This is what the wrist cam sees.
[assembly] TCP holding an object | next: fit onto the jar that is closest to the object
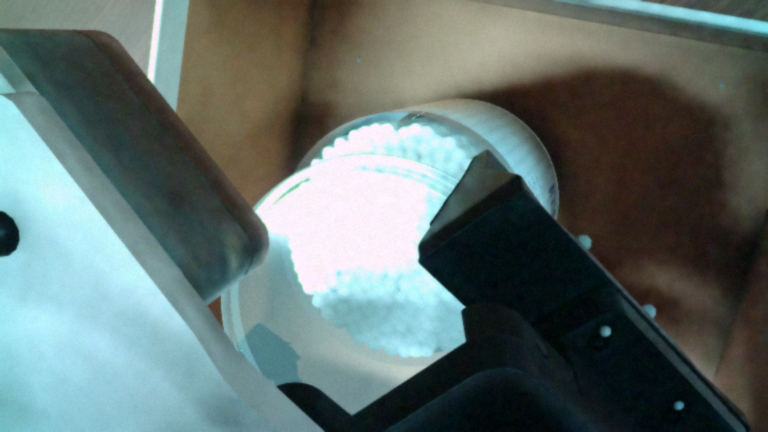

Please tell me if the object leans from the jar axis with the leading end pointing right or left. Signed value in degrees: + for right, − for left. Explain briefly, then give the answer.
Leading end at (376, 313)
10 mm back along its center line: (364, 327)
If it were straight, that would be at (362, 326)
The difference has a component of 1.9 px right
At about 3.98 px/mm, that's 1.9 / 3.98 = 0.5 mm
Its back end leans asin(0.5 / 10) = 3° that way, so its leading end points left
So: -3

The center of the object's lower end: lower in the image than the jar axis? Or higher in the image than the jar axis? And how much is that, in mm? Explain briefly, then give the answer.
Leading end at (376, 313), jar at (397, 243)
Gap along the axis ≈ 33.6 mm
Pushed straight on, it lands at (414, 277)
Its miss has a component of 32.3 px toward the bottom of the picture
Scale that way ≈ 3.33 px/mm
Offset = 32.3 / 3.33 = 9.7 mm
So: lower, 9.7 mm

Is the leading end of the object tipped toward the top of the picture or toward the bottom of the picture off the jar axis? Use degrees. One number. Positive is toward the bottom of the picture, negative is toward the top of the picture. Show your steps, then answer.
Leading end at (376, 313)
10 mm back along its center line: (364, 327)
If it were straight, that would be at (362, 326)
The difference has a component of 1.0 px toward the bottom of the picture
At about 4.0 px/mm, that's 1.0 / 4.0 = 0.2 mm
Its back end leans asin(0.2 / 10) = 1° that way, so its leading end points toward the top of the picture
So: -1

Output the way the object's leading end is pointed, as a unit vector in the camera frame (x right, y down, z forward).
[0.27, -0.22, 0.94]
